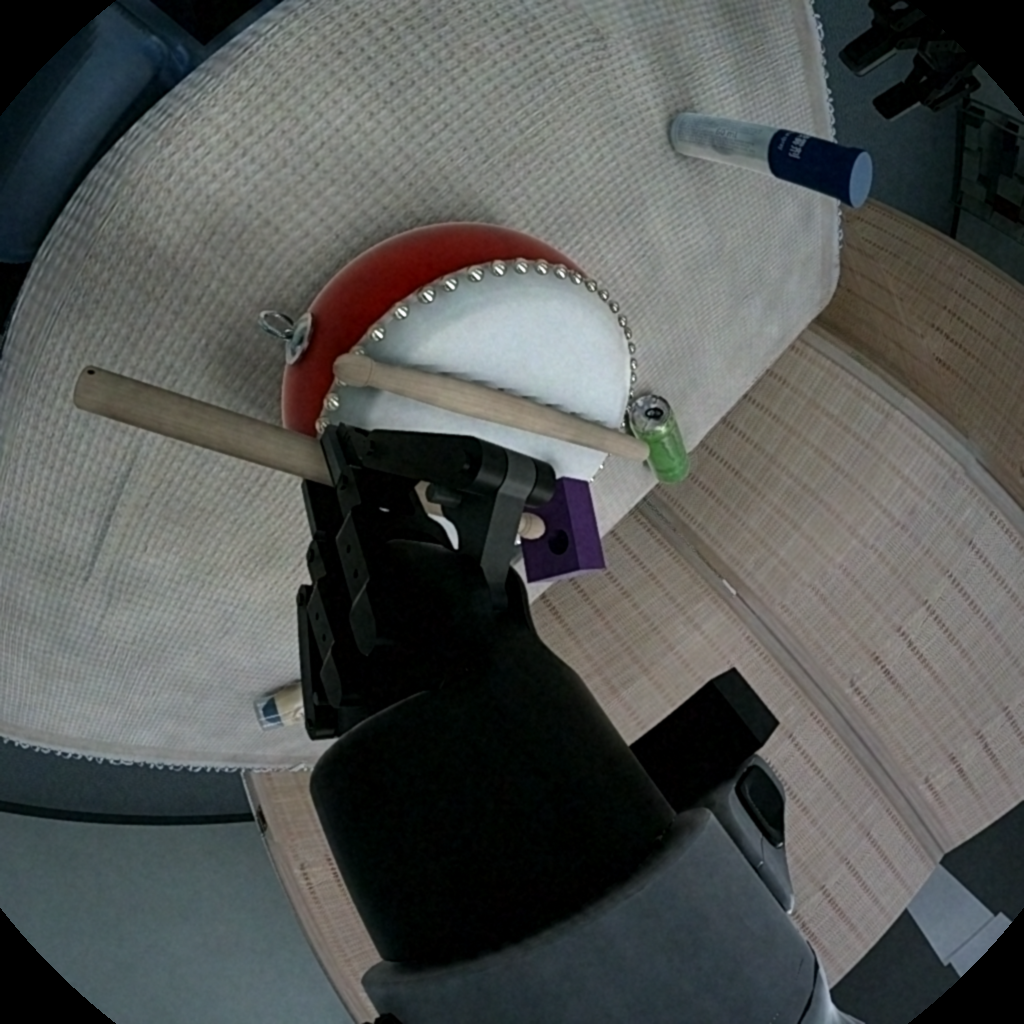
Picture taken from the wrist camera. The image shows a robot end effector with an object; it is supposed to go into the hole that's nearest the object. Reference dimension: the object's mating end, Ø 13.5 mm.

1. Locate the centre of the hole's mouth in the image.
[558, 541]
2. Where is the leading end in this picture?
[541, 529]
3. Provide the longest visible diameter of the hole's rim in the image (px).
26 px
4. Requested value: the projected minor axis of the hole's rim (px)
20 px
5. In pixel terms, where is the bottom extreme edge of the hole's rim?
[557, 554]
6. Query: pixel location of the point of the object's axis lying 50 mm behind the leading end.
[468, 507]
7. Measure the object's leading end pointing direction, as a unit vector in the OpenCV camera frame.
[0.76, 0.24, 0.61]
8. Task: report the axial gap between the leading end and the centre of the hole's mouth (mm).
19.2 mm
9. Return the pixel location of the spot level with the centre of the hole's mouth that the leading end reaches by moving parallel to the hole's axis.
[563, 530]
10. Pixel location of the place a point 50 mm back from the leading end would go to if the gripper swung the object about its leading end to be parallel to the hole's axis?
[472, 526]
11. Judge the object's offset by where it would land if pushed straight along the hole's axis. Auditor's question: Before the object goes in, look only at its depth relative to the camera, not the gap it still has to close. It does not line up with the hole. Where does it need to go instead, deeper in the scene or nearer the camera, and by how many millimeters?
Deeper in the scene, 3.8 mm
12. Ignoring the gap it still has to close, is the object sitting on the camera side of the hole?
Yes
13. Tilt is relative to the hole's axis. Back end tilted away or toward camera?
away
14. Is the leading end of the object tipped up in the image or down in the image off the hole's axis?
down
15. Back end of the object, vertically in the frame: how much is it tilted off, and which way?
10.6°, up
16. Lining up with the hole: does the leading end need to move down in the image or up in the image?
down
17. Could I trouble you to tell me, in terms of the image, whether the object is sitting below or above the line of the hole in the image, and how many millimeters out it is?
Above, 6.6 mm
